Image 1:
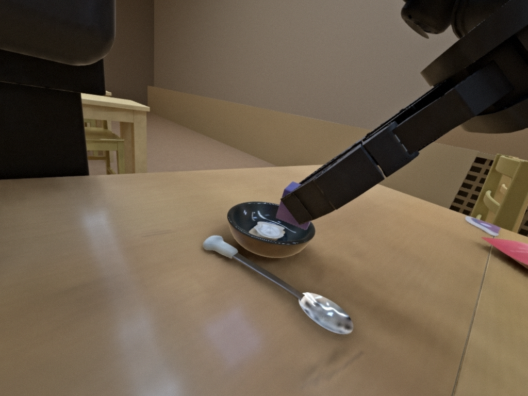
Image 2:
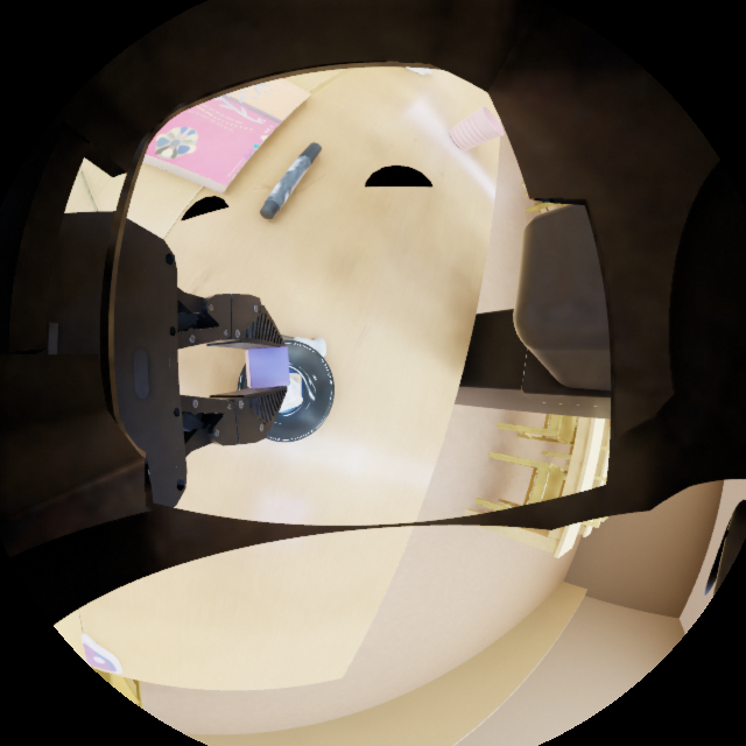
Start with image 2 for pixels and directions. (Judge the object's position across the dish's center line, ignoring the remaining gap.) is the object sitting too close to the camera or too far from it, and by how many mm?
too close to the camera, 31.1 mm
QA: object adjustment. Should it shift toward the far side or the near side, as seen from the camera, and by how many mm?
Far side, 31.1 mm
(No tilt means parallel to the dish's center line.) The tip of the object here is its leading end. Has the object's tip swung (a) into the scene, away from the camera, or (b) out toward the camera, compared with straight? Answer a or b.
a
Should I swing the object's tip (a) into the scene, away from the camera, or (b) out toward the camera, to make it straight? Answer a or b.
b
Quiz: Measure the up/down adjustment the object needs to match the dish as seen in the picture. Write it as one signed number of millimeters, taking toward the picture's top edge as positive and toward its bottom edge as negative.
-17.6 mm
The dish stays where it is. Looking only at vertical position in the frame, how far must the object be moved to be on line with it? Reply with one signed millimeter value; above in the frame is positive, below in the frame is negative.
-17.6 mm
